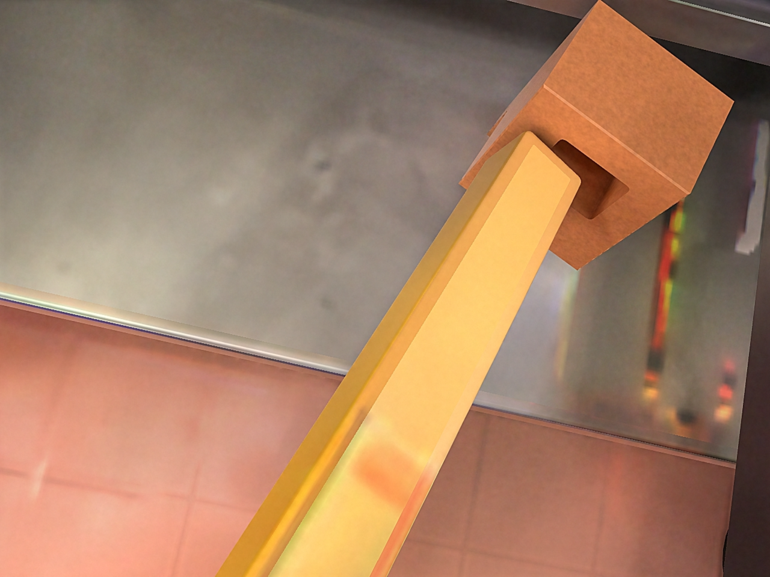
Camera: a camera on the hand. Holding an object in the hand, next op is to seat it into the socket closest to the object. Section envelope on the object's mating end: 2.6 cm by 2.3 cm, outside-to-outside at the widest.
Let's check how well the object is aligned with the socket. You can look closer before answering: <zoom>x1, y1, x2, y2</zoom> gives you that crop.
<zoom>260, 100, 690, 530</zoom>
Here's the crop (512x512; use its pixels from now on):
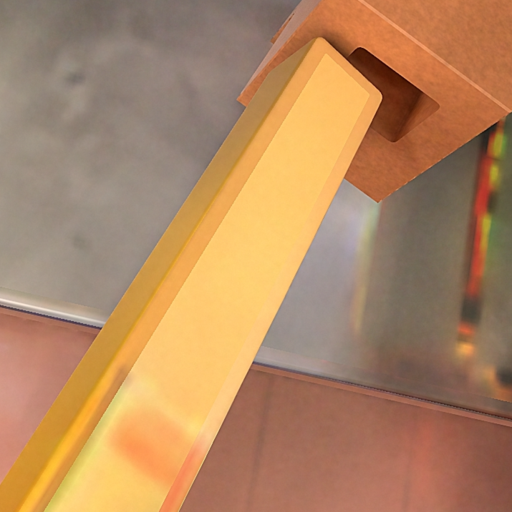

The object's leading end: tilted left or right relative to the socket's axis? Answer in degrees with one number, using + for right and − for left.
-2

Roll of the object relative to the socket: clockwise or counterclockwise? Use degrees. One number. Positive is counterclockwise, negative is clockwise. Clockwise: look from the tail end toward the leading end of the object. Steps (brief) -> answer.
Across its leading end, its midline runs from [294, 51] to [358, 109]
Matched to the socket, that would run from [290, 54] to [362, 106]
So it's rolled about 9° clockwise
Answer: -9

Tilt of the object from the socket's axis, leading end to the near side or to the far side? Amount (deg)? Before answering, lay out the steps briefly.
If it were straight, the object would be seen about 50° from end-on
It's seen about 46° from end-on
Its tail end leans 50 - 46 = 4° to the near side, so its leading end points to the far side
Answer: 4° to the far side

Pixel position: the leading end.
[326, 80]

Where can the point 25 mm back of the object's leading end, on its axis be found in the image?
[291, 143]

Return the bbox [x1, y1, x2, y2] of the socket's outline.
[316, 44, 442, 144]

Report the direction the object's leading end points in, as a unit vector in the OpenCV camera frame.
[0.46, -0.72, 0.51]

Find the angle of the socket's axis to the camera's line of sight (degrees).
50

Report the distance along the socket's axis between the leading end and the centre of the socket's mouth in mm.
3.7 mm

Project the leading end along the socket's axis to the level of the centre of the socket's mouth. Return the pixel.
[332, 71]

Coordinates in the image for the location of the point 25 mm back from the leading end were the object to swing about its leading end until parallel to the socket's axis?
[286, 145]
